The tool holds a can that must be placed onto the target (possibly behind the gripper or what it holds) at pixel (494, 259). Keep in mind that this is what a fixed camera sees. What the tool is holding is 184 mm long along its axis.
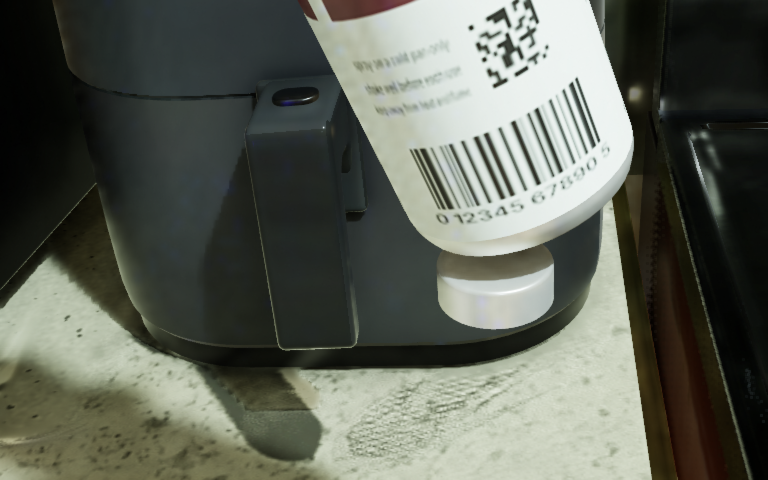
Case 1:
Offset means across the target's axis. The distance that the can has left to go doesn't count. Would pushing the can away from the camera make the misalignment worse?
Yes
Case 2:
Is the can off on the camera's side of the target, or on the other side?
the other side
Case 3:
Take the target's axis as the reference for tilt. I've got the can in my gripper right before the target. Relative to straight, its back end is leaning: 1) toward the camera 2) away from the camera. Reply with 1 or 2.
1
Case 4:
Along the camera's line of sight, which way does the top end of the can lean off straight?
Toward the camera
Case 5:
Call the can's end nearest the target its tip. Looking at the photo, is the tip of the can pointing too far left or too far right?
It's pointing too far right.
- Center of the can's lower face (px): x=523, y=186
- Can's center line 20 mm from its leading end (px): x=492, y=113
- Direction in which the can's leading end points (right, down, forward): [0.41, 0.76, 0.50]
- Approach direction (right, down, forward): [0.08, 0.86, 0.51]
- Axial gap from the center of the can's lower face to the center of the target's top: 11.2 mm
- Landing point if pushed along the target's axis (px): x=524, y=228
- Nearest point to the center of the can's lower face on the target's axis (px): x=493, y=215
